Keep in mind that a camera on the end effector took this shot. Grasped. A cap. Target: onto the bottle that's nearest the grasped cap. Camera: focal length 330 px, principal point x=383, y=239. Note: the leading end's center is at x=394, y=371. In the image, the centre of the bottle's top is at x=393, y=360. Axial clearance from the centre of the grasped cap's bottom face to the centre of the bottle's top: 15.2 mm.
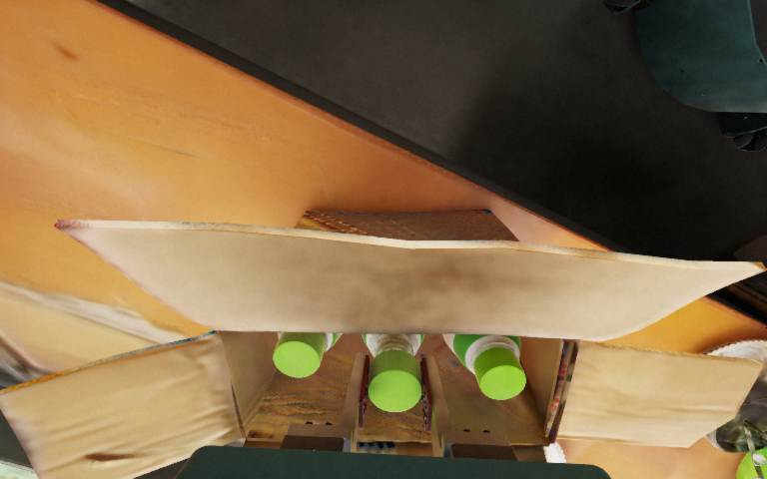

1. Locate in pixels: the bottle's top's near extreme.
x=393, y=345

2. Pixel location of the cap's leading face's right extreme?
x=420, y=371

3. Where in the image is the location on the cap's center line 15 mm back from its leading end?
x=394, y=390

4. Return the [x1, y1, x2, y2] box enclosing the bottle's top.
[375, 345, 412, 375]

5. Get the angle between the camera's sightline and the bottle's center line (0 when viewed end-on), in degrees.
42°

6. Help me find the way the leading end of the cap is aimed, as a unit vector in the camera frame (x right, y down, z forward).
[0.02, -0.33, 0.95]

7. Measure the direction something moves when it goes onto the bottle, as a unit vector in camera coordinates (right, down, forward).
[0.01, -0.38, 0.93]

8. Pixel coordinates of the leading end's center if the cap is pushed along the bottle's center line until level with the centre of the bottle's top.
x=394, y=353

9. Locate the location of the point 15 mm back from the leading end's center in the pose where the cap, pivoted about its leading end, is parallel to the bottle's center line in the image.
x=394, y=391

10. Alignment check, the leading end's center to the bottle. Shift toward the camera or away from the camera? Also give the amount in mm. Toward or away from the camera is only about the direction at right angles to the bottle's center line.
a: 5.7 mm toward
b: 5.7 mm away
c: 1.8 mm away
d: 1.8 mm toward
b

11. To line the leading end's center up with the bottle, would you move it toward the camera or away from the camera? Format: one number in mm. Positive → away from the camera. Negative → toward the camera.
5.7

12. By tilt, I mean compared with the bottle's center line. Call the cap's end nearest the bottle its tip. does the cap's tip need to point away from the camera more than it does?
no

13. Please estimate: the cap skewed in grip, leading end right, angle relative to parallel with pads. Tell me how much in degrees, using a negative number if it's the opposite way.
-1
